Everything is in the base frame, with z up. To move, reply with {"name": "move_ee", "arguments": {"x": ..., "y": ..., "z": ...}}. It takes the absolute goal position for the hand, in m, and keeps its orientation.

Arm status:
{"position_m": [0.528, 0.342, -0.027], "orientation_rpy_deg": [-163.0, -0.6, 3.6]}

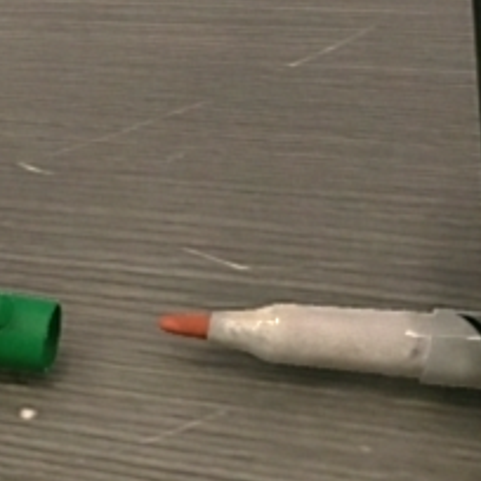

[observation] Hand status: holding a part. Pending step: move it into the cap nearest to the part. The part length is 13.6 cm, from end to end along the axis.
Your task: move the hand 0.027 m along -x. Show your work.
Now at [0.528, 0.342, -0.027]
Move by [-0.027, 0.000, 0.000]
x: 0.528 - 0.027 = 0.501
y: 0.342 + 0.000 = 0.342
z: -0.027 + 0.000 = -0.027
Answer: {"name": "move_ee", "arguments": {"x": 0.501, "y": 0.342, "z": -0.027}}
